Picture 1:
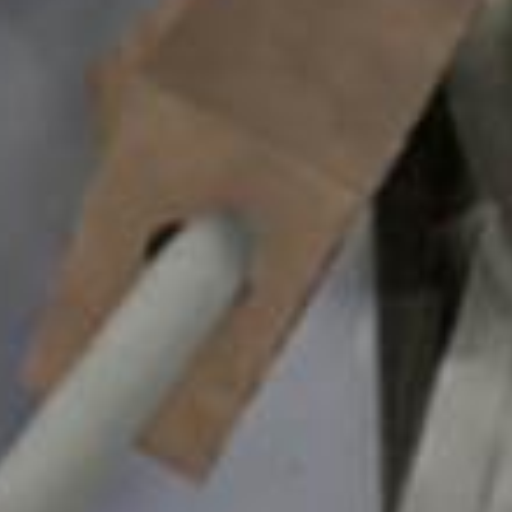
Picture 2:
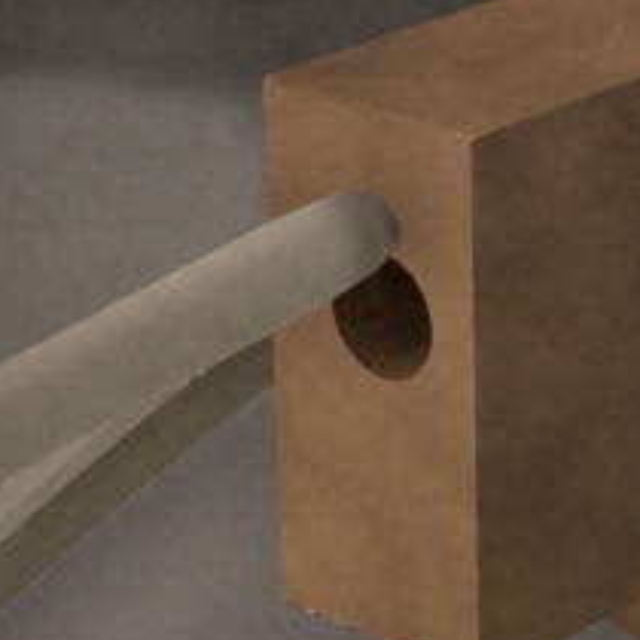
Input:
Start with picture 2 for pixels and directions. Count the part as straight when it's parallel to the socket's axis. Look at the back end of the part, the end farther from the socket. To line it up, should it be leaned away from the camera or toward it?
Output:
Toward it

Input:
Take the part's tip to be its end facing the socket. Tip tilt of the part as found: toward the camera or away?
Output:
As found, the tip is tilted 7° toward the camera.

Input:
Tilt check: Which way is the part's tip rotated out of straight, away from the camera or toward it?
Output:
The tip is rotated 7° toward the camera.

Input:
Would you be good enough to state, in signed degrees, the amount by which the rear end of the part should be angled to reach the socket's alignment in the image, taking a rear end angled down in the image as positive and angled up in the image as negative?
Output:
-6°

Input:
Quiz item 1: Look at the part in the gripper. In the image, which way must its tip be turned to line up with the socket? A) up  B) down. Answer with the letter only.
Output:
B

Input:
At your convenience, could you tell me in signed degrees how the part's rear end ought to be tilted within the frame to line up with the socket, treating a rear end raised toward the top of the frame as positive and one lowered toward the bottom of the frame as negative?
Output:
+6°

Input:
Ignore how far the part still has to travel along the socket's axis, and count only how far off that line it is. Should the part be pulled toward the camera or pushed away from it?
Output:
pushed

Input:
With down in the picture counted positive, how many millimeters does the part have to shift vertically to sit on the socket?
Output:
6.9 mm
